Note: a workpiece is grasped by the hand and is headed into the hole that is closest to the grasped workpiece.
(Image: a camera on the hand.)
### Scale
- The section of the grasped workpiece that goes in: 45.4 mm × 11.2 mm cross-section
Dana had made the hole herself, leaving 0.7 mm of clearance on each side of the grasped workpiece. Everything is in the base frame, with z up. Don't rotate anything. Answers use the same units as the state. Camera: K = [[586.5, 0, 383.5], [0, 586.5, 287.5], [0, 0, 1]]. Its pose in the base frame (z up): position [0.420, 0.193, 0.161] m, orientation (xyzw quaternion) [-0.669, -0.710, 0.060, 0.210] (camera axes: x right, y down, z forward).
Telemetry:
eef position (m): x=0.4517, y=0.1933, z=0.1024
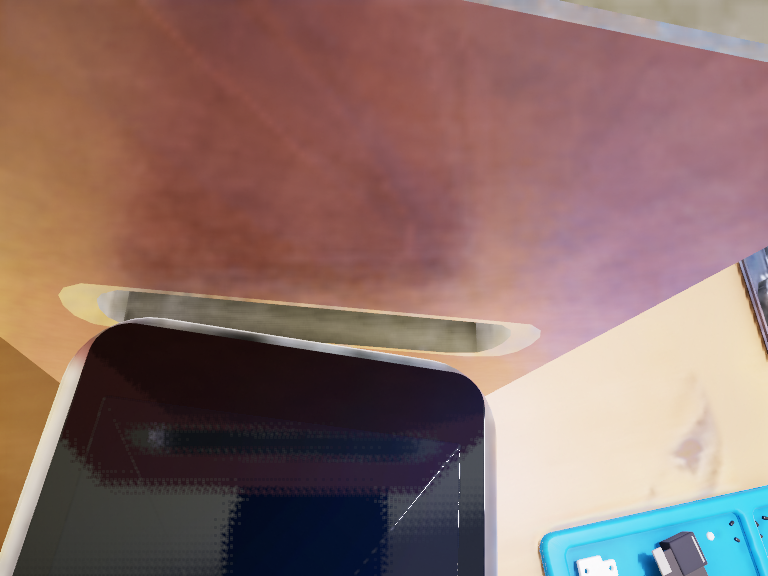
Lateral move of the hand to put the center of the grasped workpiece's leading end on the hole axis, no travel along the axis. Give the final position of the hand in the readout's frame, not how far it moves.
x=0.4517, y=0.1949, z=0.1020
